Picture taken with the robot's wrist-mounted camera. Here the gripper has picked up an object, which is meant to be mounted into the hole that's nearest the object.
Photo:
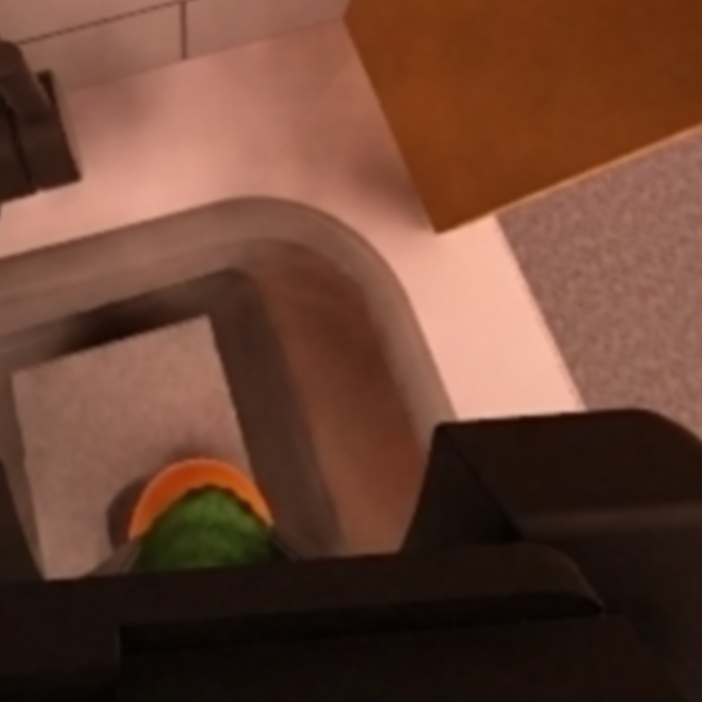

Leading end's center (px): [201, 535]
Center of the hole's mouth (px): [164, 549]
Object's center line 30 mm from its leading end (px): [203, 561]
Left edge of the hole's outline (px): [96, 546]
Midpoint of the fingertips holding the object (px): [200, 548]
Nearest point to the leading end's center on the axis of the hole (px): [163, 559]
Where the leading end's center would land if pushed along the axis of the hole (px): [200, 525]
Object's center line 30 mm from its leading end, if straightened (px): [204, 576]
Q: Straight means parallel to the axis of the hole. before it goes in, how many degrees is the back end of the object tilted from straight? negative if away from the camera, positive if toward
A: +5°
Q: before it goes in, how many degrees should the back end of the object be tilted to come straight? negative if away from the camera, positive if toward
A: -5°
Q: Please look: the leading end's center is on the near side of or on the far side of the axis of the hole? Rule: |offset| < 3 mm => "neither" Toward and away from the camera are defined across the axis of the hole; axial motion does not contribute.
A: Near side
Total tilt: 5 degrees
